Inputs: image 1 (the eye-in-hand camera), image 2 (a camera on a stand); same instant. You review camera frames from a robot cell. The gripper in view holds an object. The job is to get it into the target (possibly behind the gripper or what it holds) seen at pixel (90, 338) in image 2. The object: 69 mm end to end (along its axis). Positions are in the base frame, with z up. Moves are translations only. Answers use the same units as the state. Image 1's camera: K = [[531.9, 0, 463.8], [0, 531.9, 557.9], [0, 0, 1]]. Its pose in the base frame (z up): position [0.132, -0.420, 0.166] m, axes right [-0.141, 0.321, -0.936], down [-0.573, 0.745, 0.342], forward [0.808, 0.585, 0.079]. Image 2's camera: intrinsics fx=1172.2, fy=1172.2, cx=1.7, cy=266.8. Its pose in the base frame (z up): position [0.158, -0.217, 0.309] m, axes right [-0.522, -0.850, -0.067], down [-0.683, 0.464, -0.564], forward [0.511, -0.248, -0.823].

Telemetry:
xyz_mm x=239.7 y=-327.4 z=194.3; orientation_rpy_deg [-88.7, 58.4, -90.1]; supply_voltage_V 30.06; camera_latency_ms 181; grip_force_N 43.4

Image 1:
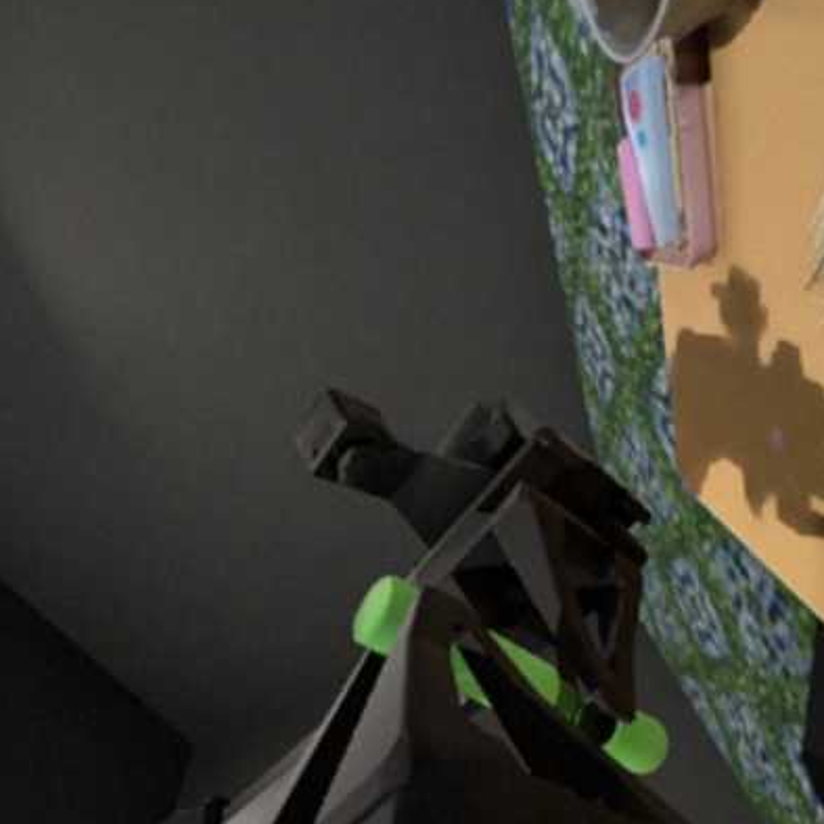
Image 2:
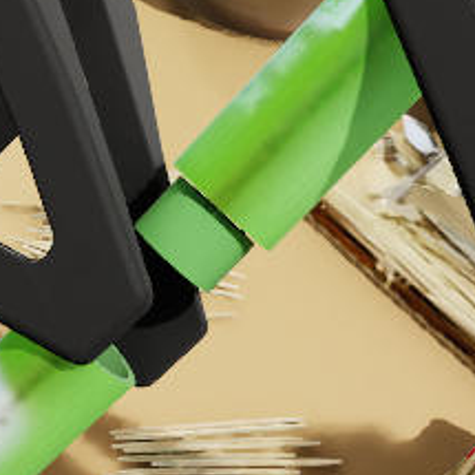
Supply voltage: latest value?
30.06 V

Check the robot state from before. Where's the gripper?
x=239.7 y=-327.4 z=194.3

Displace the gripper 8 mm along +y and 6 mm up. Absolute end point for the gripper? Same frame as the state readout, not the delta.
x=239.7 y=-319.4 z=200.3
